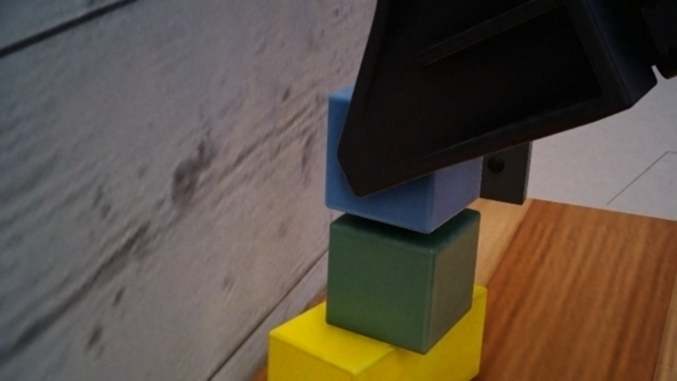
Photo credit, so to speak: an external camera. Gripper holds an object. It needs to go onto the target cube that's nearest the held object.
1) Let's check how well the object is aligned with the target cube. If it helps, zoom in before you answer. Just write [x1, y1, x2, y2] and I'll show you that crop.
[270, 60, 590, 380]
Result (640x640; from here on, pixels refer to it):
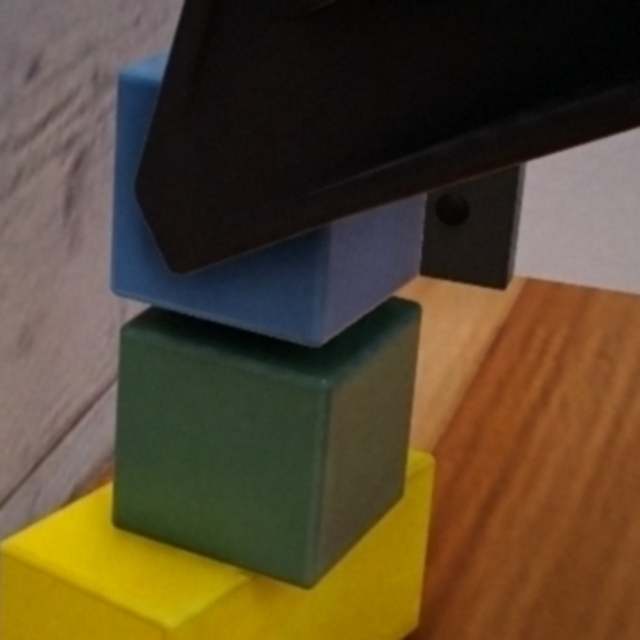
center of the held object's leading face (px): [266, 287]
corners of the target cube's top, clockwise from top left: [114, 324], [225, 248], [427, 300], [329, 383]
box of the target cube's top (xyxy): [114, 248, 427, 383]

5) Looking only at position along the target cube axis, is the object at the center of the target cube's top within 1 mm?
no
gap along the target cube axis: 3.7 mm
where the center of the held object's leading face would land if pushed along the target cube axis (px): [264, 314]

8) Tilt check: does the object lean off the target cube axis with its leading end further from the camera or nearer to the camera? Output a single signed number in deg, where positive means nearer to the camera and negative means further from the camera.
2

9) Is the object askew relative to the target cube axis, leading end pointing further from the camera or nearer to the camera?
nearer

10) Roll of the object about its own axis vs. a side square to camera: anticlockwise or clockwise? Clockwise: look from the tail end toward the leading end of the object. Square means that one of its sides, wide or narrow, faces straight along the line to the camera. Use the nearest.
clockwise
